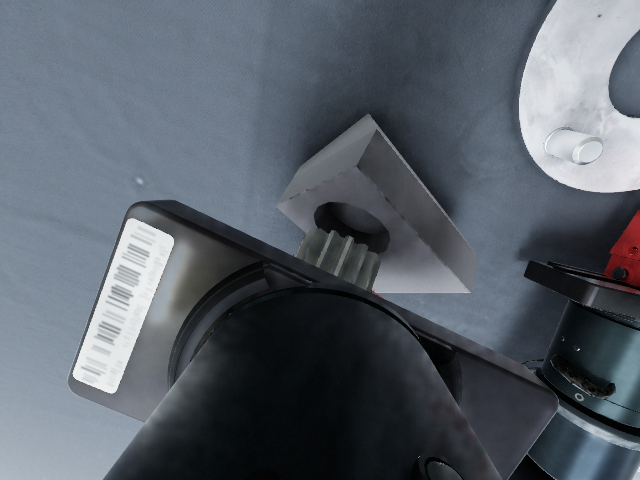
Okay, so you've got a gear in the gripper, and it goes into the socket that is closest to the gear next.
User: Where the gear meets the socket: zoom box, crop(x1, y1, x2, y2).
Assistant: crop(280, 150, 430, 300)
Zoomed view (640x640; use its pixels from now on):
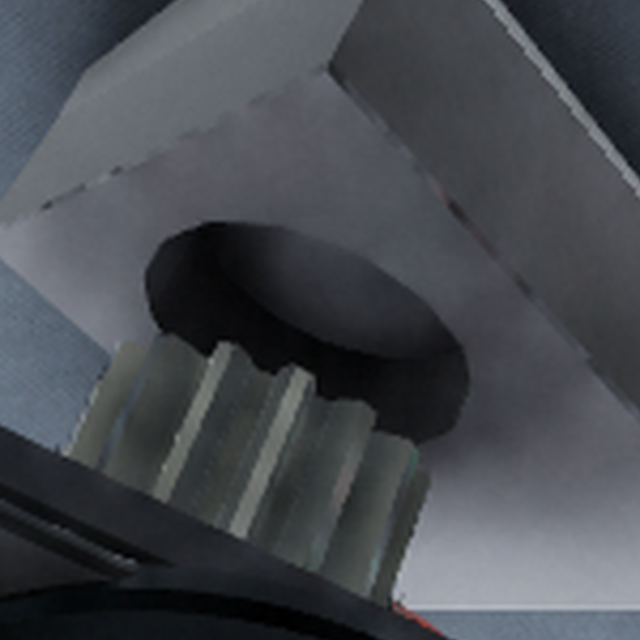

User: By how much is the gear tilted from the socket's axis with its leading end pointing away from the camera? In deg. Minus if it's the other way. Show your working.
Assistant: If it were straight, the gear would be seen about 62° from end-on
It's seen about 70° from end-on
Its back end leans 70 - 62 = 8° further from the camera, so its leading end points nearer to the camera
Answer: -8

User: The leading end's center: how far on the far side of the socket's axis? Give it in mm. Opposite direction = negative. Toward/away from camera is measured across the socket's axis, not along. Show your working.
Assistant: Leading end at (264, 425), socket at (301, 344)
Gap along the axis ≈ 9.7 mm
Pushed straight in, it lands at (294, 364)
Its miss has a component of 20.9 px further from the camera
Scale that way ≈ 4.16 px/mm
Offset = 20.9 / 4.16 = 5.0 mm
Answer: +5.0

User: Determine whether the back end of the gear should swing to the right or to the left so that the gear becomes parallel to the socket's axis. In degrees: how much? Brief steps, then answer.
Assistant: Leading end at (264, 425)
10 mm back along its center line: (235, 497)
If it were straight, that would be at (232, 491)
The difference has a component of 4.6 px to the right
At about 8.36 px/mm, that's 4.6 / 8.36 = 0.6 mm
Its back end leans asin(0.6 / 10) = 3° that way, so its leading end points to the left
Answer: 3° left

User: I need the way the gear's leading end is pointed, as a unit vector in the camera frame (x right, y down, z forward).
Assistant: [0.38, -0.85, 0.35]

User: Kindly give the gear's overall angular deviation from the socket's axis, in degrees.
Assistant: 8
